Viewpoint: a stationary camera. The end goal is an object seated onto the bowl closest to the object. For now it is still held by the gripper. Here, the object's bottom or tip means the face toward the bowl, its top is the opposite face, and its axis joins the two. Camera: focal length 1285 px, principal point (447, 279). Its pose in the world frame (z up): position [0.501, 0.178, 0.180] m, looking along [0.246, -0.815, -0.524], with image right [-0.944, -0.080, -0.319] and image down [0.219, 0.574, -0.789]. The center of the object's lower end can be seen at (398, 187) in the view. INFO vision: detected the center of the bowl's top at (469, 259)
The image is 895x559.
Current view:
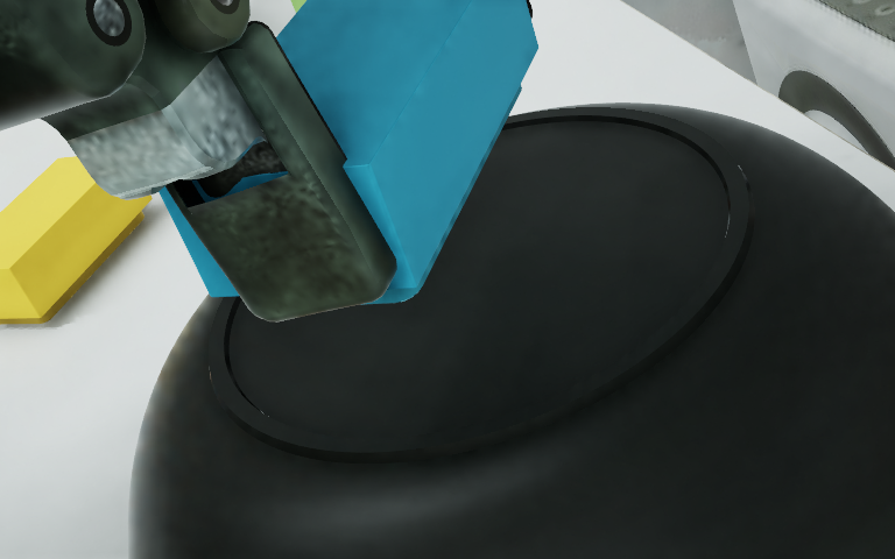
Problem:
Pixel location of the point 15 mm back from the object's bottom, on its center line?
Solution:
(366, 103)

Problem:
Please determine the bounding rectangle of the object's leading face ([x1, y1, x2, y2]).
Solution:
[246, 82, 527, 311]

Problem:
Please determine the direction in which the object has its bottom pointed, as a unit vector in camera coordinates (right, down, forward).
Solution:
[0.29, 0.79, 0.55]

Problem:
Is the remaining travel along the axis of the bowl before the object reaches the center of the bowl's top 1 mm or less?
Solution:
no

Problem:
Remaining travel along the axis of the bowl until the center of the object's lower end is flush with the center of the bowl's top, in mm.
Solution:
22 mm

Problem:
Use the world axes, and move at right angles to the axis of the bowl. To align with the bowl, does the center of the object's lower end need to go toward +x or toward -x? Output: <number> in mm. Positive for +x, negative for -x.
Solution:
-3

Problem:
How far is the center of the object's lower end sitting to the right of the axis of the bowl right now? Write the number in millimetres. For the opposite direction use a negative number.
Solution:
-6

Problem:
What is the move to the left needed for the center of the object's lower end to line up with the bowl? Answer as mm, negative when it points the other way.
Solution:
-6

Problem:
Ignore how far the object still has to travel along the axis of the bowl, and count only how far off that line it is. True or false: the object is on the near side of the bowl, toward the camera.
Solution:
True

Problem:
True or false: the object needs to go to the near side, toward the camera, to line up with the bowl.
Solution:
False

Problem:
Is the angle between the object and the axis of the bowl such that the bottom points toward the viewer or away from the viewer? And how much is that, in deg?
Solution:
2° away

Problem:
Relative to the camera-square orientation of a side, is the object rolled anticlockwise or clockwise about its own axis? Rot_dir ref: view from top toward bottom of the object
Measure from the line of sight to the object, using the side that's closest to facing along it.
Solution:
clockwise

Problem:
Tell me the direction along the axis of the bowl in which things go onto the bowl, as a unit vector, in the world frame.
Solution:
[0.00, 0.00, -1.00]

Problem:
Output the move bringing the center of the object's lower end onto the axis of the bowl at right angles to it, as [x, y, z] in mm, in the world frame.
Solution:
[-3.4, -10.8, 0.0]

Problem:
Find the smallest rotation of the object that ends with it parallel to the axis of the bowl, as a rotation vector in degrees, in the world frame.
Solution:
[1, 2, 0]

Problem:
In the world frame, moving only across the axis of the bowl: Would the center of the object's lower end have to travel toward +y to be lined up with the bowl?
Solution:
no
